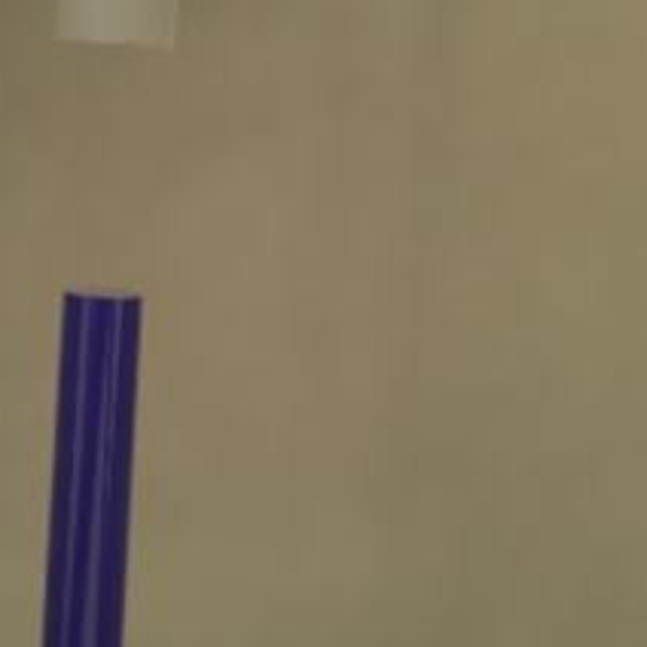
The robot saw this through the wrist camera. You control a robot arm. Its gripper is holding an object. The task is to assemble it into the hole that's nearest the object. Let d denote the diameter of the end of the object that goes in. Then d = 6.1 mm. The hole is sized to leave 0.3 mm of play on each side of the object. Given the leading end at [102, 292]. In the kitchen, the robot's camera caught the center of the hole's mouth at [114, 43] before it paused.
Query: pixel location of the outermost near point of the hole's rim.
[114, 42]
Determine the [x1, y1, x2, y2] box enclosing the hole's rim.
[65, 40, 163, 45]
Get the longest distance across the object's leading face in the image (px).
80 px
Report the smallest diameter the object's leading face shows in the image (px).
9 px
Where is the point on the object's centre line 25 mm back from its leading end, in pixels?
[83, 617]
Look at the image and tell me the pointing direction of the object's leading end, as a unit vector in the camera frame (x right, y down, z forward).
[0.06, -1.00, -0.06]
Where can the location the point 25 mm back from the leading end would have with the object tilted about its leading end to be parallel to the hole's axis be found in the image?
[86, 603]
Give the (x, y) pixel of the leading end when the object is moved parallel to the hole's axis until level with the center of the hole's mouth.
[116, 43]
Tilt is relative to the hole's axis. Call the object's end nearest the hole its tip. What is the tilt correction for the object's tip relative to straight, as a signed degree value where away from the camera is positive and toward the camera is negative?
-5°
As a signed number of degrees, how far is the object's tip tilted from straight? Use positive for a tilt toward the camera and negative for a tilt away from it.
-5°
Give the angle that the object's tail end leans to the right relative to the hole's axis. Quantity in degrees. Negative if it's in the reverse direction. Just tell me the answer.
0
